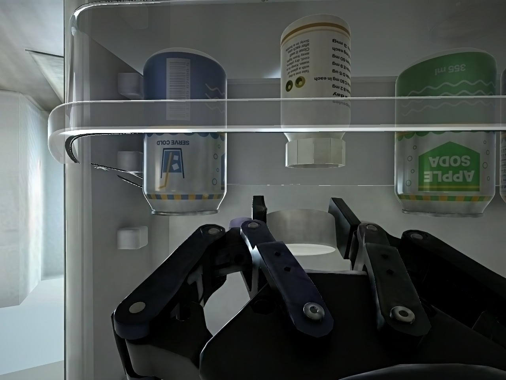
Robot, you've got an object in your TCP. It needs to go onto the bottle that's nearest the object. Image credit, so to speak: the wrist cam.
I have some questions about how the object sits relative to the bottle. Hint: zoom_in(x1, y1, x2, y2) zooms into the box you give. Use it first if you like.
zoom_in(170, 100, 350, 280)
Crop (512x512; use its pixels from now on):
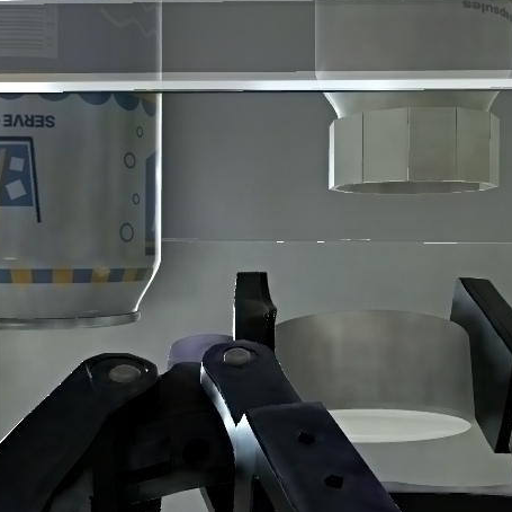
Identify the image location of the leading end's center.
(362, 340)
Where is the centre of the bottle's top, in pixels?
(411, 188)
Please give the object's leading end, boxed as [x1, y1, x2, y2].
[260, 309, 468, 365]
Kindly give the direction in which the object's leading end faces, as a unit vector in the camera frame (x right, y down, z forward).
[0.03, -0.93, 0.37]
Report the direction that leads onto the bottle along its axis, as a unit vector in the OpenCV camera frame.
[0.01, -1.00, -0.01]
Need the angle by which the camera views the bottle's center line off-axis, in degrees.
86
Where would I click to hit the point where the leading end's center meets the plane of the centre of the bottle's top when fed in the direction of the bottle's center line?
(363, 183)
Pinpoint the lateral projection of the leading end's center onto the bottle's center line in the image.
(409, 334)
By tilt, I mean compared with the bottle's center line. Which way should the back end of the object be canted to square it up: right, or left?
It should be canted left.
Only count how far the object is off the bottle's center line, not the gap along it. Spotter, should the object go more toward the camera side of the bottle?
No
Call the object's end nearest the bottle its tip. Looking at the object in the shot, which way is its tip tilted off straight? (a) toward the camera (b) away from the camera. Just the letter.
b
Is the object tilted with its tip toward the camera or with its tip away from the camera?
It's tilted 23° with its tip away from the camera.
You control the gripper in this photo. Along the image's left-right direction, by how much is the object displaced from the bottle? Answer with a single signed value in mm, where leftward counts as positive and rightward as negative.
+10.5 mm
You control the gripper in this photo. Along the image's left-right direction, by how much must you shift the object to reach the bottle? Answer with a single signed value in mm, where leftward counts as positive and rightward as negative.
-10.5 mm
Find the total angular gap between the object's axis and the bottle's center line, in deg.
23
